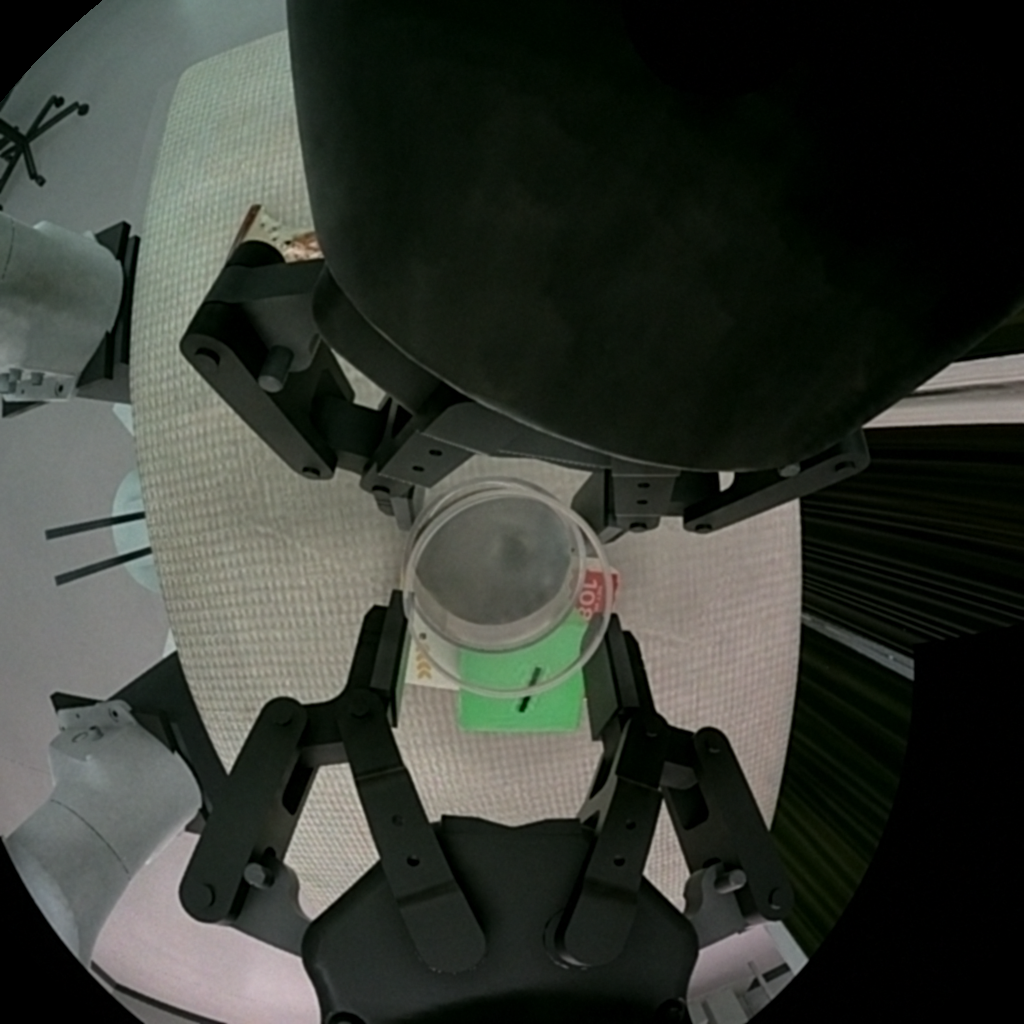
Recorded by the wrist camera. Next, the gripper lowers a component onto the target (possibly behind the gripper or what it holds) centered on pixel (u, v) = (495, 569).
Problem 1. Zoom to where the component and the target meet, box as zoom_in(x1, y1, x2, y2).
zoom_in(330, 380, 680, 730)
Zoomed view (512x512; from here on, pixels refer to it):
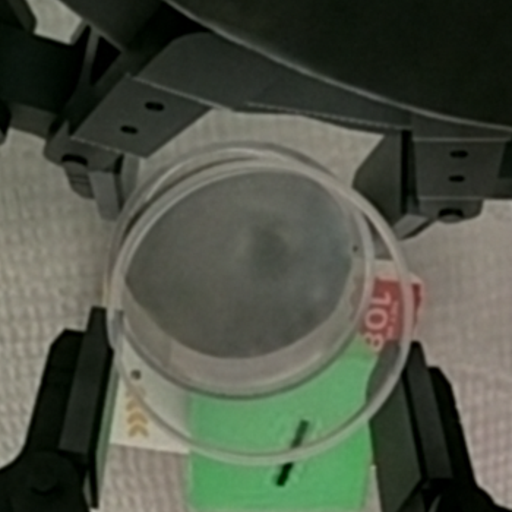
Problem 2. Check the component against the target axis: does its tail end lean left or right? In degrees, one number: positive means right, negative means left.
5
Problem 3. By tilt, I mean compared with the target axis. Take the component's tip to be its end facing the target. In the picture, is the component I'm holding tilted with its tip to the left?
Yes
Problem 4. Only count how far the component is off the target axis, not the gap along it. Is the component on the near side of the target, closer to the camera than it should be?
No
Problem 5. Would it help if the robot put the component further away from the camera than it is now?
No
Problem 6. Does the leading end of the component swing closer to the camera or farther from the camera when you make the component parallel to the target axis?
closer
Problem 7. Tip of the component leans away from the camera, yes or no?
Yes
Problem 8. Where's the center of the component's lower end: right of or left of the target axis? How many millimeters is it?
right, 2 mm
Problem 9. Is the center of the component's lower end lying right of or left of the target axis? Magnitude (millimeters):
right, 2 mm
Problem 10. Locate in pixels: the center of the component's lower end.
[261, 312]
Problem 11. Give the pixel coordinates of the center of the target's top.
[242, 277]
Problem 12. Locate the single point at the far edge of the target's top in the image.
[280, 397]
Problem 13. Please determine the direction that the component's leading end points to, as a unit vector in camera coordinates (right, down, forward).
[-0.15, 0.07, 0.99]
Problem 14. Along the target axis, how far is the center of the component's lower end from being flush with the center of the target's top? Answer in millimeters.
Unclear when looking along the axis: about 4 to 19 mm. A side view would settle it.
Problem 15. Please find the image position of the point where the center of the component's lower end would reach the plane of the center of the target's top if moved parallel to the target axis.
[258, 303]
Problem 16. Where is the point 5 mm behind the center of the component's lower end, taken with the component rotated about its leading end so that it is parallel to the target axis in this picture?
[263, 320]
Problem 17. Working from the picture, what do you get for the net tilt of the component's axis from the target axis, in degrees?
10°
